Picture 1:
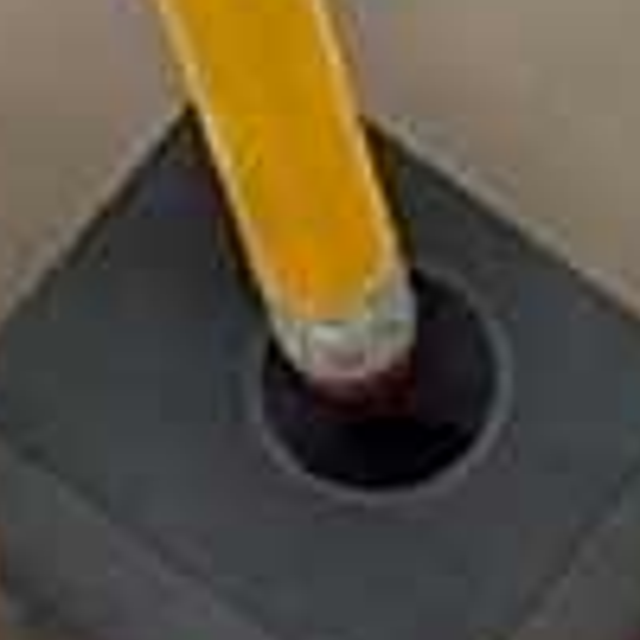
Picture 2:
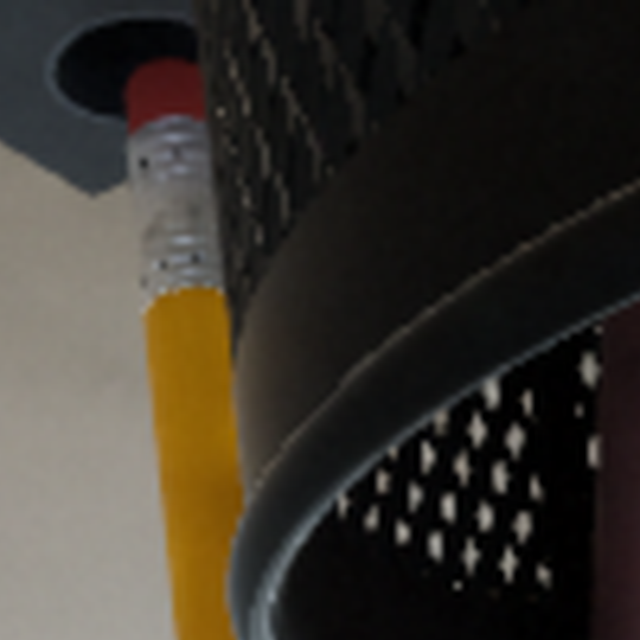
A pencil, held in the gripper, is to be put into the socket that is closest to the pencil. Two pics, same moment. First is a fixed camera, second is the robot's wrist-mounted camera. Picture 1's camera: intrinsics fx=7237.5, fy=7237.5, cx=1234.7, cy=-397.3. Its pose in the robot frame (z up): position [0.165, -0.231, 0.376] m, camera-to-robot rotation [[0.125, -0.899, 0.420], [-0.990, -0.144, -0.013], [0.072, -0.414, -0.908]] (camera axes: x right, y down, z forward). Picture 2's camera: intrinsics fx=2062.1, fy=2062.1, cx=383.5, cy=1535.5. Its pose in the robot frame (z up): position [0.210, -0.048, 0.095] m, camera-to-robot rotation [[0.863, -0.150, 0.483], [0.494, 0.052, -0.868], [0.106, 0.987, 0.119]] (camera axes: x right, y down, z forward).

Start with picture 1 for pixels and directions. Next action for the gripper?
Tilt the pencil's rear end 3.4 deg to the right, pivoting on its leading end. Then push it straight in.
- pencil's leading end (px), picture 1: [352, 339]
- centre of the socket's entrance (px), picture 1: [378, 378]
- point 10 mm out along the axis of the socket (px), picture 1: [372, 317]
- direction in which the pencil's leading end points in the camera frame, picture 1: [-0.02, 0.39, 0.92]
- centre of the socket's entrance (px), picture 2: [140, 70]
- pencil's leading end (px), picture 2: [168, 83]
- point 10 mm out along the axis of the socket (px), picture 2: [155, 212]
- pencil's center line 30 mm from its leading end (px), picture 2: [210, 494]
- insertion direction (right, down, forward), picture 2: [-0.11, -0.99, -0.12]
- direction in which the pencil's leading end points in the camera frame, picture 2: [-0.10, -0.99, -0.06]
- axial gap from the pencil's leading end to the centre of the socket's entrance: 1 mm
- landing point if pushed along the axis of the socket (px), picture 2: [166, 62]
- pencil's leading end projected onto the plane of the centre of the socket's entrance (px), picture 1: [353, 348]

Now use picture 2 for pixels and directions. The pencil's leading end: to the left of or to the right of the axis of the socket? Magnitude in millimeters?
right, 2 mm

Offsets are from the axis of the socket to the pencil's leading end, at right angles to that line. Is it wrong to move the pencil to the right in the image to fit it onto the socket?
Yes
